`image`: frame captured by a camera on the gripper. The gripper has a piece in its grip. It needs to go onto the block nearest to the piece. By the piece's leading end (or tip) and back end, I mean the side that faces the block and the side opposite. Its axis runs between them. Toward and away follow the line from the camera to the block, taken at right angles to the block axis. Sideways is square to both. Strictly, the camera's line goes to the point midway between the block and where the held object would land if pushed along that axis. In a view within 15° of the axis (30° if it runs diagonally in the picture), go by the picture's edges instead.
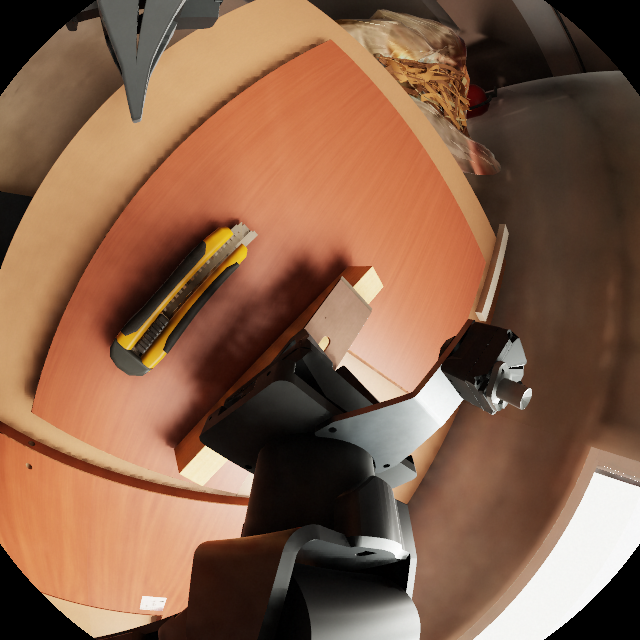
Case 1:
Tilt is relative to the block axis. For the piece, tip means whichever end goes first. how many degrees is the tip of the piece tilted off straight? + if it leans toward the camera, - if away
-11°

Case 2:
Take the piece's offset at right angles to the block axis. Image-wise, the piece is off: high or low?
High

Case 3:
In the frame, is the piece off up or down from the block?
up

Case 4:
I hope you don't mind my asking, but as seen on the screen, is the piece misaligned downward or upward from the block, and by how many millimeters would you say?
Upward, 11.3 mm

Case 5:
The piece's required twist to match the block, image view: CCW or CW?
CW

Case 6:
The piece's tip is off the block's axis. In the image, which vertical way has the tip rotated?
Down
